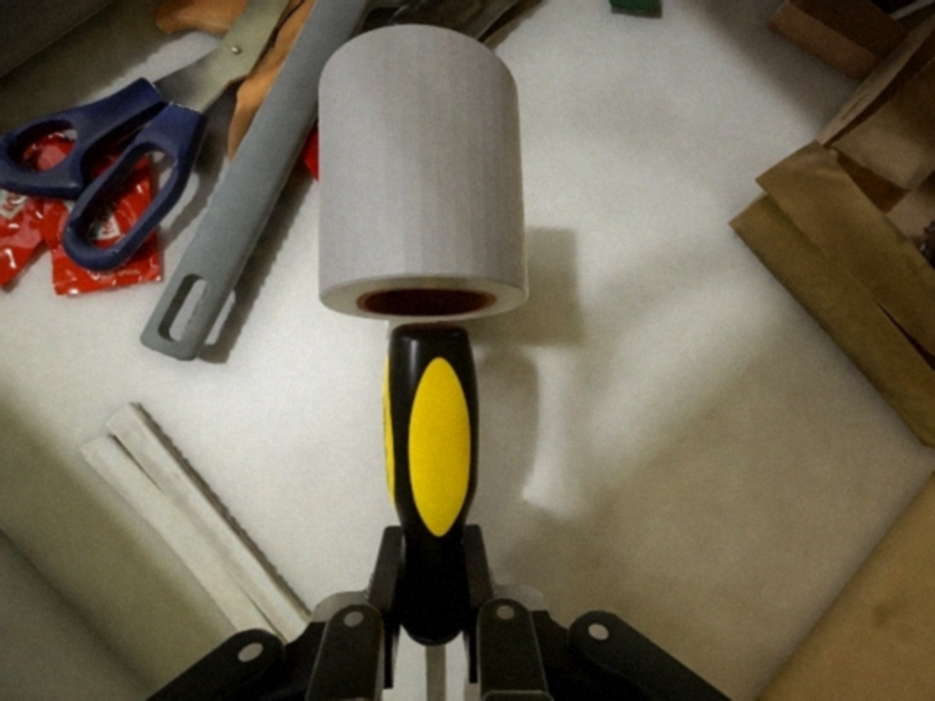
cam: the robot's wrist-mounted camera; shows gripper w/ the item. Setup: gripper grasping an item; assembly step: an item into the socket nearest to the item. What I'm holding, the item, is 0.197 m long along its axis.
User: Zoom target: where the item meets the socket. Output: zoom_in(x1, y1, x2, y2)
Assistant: zoom_in(110, 151, 660, 701)
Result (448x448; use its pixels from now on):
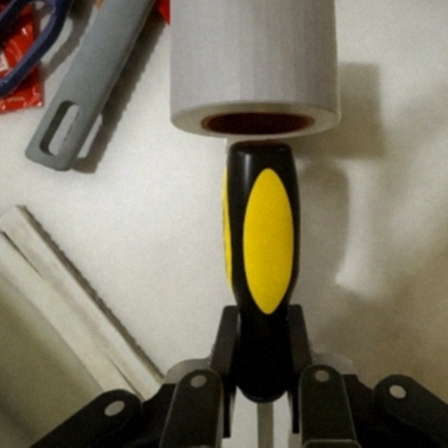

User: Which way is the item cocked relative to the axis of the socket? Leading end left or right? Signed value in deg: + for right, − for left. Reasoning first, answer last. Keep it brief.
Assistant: Leading end at (260, 140)
50 mm back along its center line: (262, 275)
If it were straight, that would be at (264, 290)
The difference has a component of 0.9 px left
At about 2.88 px/mm, that's 0.9 / 2.88 = 0.3 mm
Its back end leans asin(0.3 / 50) = 0° that way
Answer: 0

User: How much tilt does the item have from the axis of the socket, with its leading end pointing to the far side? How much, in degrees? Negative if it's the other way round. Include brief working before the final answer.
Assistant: If it were straight, the item would be seen about 80° from end-on
It's seen about 96° from end-on
Its back end leans 96 - 80 = 16° to the far side, so its leading end points to the near side
Answer: -16

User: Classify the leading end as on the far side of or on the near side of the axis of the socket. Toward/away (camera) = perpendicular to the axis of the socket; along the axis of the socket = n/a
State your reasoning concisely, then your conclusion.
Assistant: Leading end at (260, 140), socket at (257, 125)
Gap along the axis ≈ 3.5 mm
Pushed straight in, it lands at (259, 130)
Its miss has a component of 5.0 px to the far side
Scale that way ≈ 0.62 px/mm
Offset = 5.0 / 0.62 = 8.1 mm
Answer: Far side

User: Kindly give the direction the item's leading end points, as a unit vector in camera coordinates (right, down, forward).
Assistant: [0.00, -0.99, -0.17]
